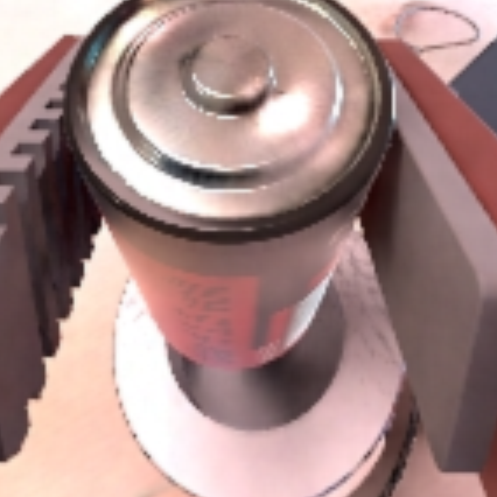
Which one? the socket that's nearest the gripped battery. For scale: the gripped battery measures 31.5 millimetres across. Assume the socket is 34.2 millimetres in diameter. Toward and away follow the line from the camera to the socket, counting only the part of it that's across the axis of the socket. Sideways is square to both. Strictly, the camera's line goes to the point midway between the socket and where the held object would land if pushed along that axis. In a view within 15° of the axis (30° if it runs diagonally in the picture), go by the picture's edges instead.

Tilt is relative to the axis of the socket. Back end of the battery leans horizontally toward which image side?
Right

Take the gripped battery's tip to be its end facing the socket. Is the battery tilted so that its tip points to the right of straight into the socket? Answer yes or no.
no

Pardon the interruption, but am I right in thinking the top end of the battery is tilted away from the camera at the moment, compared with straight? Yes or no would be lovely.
No

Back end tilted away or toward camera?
toward

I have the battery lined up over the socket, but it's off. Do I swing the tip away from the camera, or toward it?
Toward the camera.

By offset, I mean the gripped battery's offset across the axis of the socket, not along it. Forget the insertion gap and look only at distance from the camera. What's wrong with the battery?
Too far from the camera.
